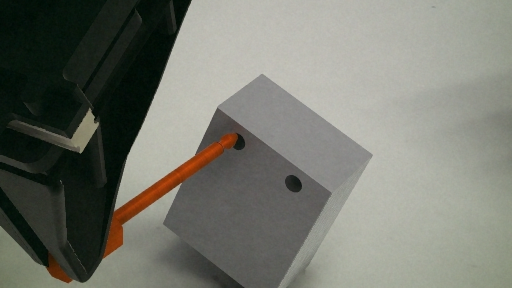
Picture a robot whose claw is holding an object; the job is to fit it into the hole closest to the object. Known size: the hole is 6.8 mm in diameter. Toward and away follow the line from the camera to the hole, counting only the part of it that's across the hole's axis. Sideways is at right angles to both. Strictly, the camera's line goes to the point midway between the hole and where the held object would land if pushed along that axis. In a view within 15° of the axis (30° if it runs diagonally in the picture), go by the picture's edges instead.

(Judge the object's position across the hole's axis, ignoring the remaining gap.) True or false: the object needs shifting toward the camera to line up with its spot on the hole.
False

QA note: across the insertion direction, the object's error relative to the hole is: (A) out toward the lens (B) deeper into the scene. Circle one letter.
A

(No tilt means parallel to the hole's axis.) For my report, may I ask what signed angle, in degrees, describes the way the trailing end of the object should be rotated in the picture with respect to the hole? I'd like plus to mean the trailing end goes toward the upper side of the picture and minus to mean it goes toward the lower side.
-2°

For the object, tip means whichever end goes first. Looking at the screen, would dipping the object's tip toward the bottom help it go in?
No

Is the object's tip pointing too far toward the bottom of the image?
Yes

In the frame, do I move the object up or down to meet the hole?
down
